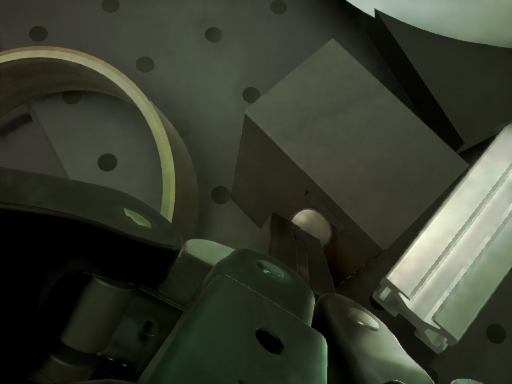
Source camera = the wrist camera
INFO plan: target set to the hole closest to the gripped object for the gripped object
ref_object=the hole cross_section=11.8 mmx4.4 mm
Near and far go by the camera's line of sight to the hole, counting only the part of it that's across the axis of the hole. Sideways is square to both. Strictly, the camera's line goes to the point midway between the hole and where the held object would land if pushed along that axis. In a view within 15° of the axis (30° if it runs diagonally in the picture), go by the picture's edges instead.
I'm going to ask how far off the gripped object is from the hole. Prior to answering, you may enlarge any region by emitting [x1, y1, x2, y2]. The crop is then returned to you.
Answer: [300, 150, 400, 250]
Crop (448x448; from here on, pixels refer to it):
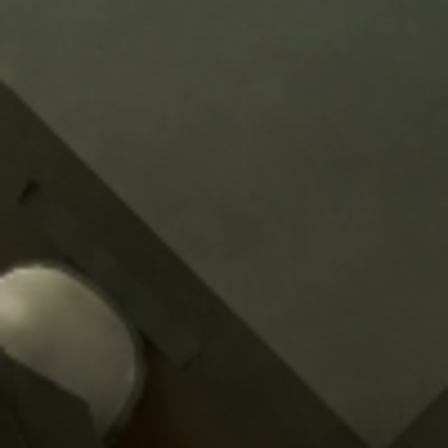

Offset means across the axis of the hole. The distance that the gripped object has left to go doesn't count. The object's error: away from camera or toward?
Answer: Away from the camera.

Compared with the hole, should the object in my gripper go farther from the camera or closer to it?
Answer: It should go closer to the camera.

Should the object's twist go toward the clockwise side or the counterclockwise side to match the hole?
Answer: counterclockwise

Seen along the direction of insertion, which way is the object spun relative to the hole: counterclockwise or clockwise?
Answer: It's spun clockwise.

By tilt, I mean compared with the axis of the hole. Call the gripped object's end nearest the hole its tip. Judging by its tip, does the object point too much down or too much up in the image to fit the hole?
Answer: up
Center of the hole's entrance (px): [108, 275]
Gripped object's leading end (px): [94, 289]
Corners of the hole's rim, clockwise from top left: [31, 175], [205, 349], [184, 372], [16, 203]
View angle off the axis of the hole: 69.6°
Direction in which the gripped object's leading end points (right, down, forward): [0.59, -0.75, 0.30]

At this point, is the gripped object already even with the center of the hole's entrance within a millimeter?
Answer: Yes
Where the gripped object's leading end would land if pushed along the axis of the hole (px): [100, 283]
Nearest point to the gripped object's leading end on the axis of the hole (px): [102, 280]
